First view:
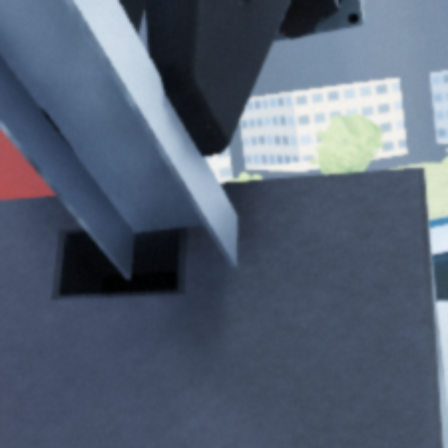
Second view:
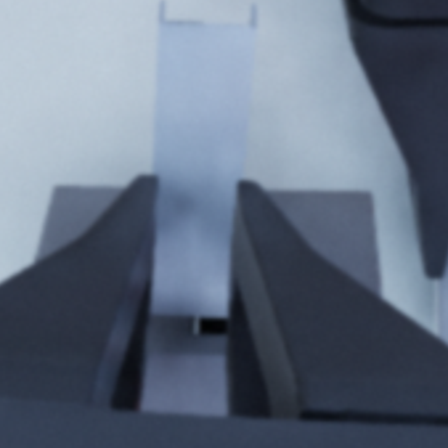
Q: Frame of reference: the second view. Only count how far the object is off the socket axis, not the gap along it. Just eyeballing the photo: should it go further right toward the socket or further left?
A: It should go further right.

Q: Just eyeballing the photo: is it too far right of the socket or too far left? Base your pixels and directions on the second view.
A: It's too far left.

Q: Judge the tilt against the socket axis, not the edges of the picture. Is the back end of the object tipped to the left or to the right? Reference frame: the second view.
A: right

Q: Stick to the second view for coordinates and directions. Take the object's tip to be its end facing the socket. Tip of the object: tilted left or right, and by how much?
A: Left by 4°

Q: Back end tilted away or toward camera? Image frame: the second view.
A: toward
